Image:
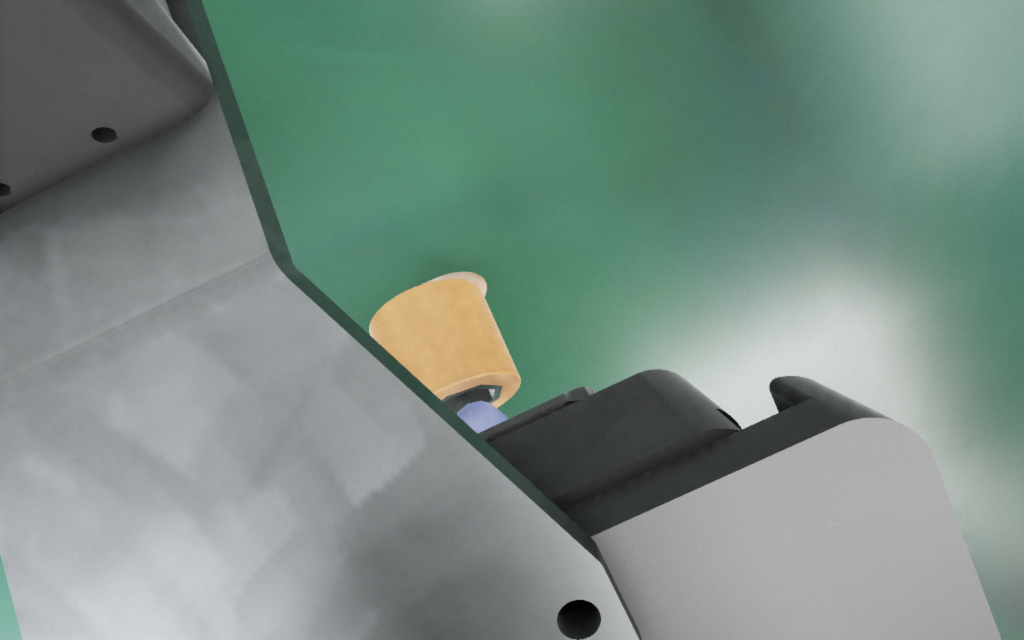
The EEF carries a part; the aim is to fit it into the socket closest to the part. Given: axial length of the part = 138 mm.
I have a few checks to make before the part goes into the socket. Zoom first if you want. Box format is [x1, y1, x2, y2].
[380, 330, 540, 490]
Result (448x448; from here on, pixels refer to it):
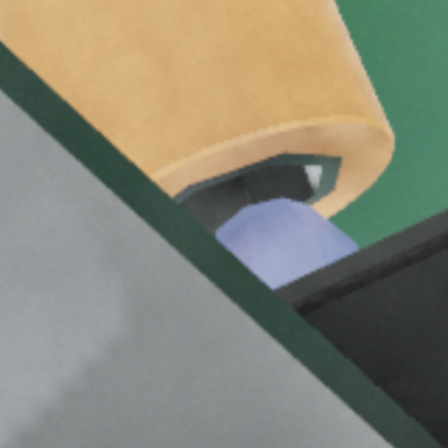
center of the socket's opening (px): (232,211)
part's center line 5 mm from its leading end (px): (278,271)
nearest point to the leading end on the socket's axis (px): (244,242)
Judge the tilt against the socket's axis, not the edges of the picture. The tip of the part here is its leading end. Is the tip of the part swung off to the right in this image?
Yes.
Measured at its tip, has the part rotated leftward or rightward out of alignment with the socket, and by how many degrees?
Rightward, 3°
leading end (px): (264,228)
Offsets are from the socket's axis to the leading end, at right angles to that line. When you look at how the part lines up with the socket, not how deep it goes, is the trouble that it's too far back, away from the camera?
No
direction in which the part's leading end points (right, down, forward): [-0.31, -0.72, 0.61]
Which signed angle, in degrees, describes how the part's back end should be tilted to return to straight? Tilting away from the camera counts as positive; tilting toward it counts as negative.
+14°
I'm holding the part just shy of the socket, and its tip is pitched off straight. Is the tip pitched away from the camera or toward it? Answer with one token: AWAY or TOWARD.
AWAY
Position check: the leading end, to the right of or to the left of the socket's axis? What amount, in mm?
2.2 mm right
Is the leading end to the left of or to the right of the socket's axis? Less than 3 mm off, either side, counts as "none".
none
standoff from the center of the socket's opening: 3.4 mm
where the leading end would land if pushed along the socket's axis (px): (251,197)
